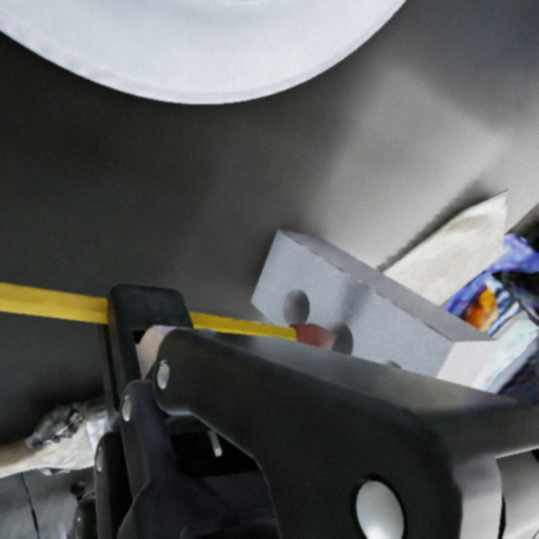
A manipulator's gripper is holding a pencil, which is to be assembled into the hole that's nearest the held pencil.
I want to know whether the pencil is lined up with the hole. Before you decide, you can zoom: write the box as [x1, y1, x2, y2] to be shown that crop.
[240, 280, 370, 410]
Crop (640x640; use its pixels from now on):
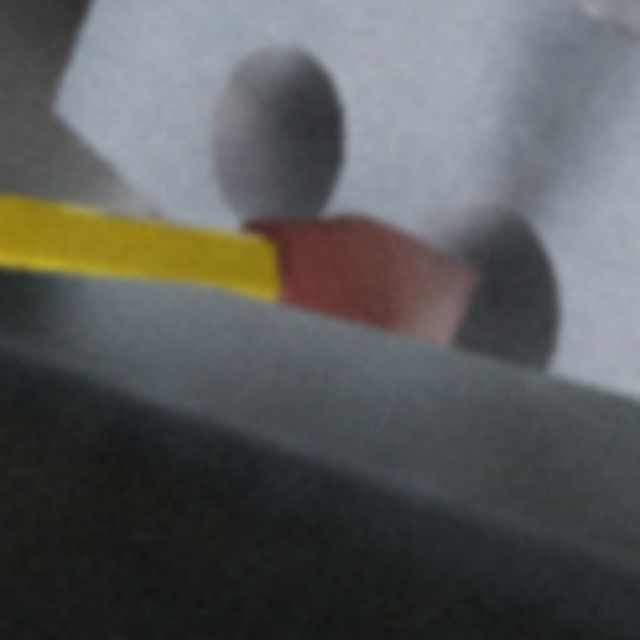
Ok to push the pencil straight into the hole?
Not yet. Swing the pencil's tail end 7° down in the image and 5° closer to the camera, pivoting on its leading end. Then slide it straight in.
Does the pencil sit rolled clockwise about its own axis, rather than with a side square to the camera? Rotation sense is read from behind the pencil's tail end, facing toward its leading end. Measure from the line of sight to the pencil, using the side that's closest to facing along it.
yes
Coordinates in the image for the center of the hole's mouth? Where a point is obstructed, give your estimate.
(473, 306)
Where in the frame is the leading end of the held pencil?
(458, 309)
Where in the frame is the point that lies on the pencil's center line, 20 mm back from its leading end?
(265, 283)
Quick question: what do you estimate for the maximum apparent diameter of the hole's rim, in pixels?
220
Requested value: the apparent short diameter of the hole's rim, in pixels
164
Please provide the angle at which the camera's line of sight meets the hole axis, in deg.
41
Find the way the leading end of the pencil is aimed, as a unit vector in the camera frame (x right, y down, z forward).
[0.82, 0.20, 0.54]
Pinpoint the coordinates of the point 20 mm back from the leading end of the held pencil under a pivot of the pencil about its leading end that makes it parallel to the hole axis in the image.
(280, 314)
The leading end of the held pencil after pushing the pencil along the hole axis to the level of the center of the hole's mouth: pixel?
(477, 309)
